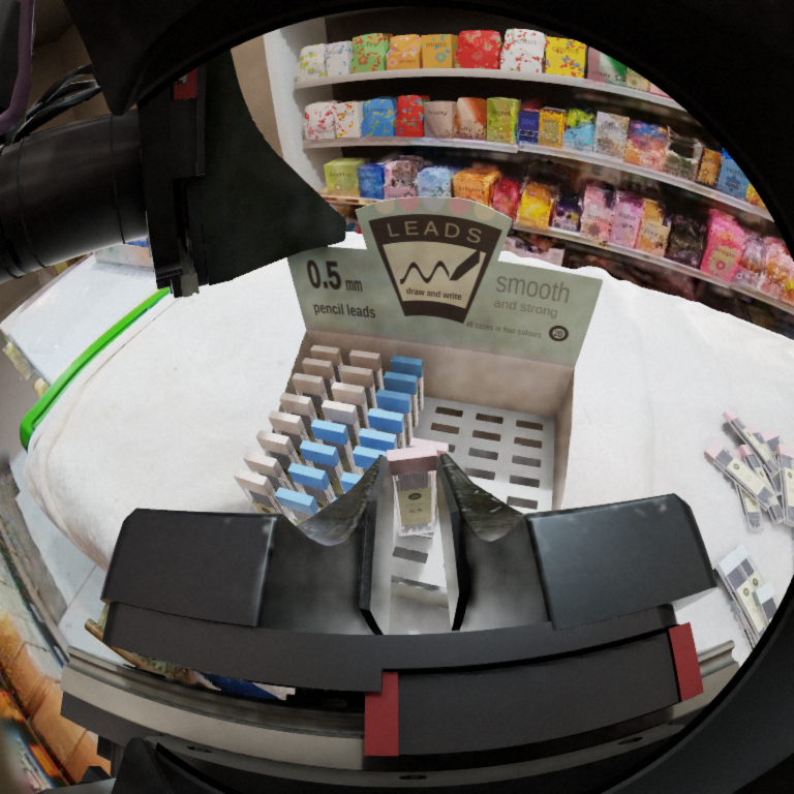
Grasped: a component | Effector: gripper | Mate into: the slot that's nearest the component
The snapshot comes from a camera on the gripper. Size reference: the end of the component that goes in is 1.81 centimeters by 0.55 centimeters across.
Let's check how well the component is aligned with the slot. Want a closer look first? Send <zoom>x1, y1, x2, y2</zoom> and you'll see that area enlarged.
<zoom>360, 470, 480, 590</zoom>
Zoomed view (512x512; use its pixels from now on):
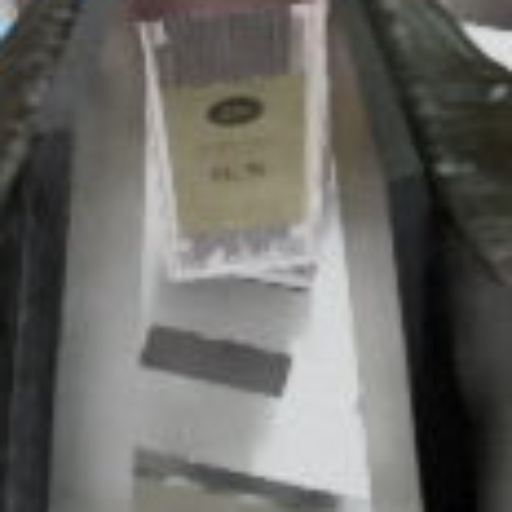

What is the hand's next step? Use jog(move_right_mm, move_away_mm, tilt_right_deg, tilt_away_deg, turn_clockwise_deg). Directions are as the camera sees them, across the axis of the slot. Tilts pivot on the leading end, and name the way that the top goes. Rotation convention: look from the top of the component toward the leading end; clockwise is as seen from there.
jog(0.5, 0.1, 0, 2, 21)

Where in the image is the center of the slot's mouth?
[245, 257]

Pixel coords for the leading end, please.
[241, 255]

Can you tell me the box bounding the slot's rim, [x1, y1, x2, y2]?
[172, 225, 318, 291]

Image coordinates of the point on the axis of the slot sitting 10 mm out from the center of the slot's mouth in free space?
[244, 223]

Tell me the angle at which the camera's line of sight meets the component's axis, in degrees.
22°

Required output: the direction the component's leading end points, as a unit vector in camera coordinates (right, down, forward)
[0.06, 0.66, 0.75]

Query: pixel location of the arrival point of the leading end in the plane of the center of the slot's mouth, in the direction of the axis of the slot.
[241, 258]
